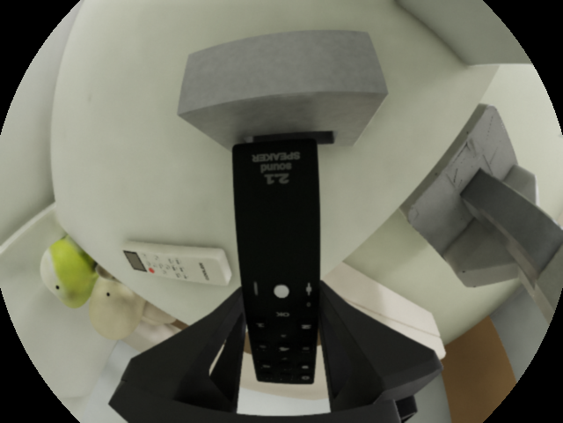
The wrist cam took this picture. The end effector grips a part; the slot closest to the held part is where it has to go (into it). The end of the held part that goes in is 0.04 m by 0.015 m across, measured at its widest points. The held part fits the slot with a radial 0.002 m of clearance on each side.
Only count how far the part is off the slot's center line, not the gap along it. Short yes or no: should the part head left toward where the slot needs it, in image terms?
No

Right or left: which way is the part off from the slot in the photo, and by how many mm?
Left, 8.0 mm

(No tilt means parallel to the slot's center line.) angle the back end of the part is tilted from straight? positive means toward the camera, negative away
-5°

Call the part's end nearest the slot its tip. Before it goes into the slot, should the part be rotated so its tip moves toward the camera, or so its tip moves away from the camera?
It should be rotated so its tip moves away from the camera.
